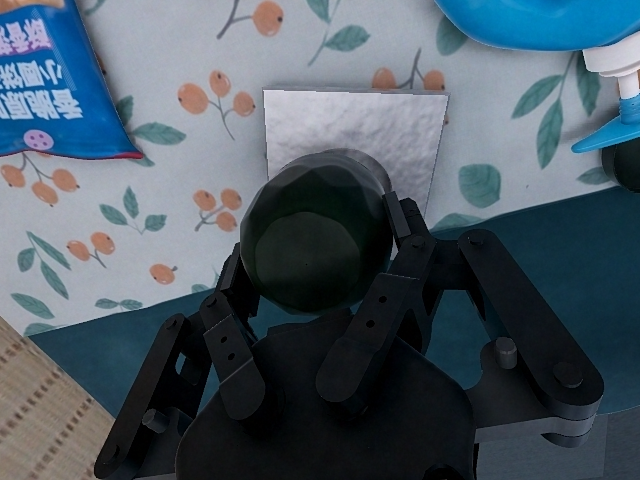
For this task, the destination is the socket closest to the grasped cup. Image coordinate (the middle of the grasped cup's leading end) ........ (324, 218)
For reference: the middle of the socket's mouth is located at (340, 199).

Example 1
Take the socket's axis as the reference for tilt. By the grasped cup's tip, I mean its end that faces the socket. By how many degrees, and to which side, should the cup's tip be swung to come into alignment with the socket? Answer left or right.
4 degrees, left
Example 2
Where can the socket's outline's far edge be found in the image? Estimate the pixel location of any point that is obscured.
(339, 243)
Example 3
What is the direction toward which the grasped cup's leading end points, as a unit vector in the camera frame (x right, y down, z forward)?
[0.12, -0.34, 0.93]
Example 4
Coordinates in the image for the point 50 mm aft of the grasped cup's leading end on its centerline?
(312, 247)
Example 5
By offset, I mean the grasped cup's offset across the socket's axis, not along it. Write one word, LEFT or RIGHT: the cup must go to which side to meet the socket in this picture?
RIGHT
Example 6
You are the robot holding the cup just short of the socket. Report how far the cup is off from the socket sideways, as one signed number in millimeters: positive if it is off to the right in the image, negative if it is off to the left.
-11 mm
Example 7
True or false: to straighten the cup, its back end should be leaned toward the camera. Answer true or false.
false
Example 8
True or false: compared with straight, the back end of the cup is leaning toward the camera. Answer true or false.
true
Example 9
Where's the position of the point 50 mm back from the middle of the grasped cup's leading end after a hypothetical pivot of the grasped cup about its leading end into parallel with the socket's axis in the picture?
(320, 264)
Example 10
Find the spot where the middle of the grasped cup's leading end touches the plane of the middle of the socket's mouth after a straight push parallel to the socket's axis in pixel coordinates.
(326, 185)
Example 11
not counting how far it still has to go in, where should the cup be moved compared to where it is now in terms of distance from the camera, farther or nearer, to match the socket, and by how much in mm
farther, 11 mm
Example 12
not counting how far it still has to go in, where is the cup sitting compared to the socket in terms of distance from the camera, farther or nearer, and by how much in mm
nearer, 11 mm
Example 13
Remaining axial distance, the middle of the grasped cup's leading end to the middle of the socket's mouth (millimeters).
58 mm
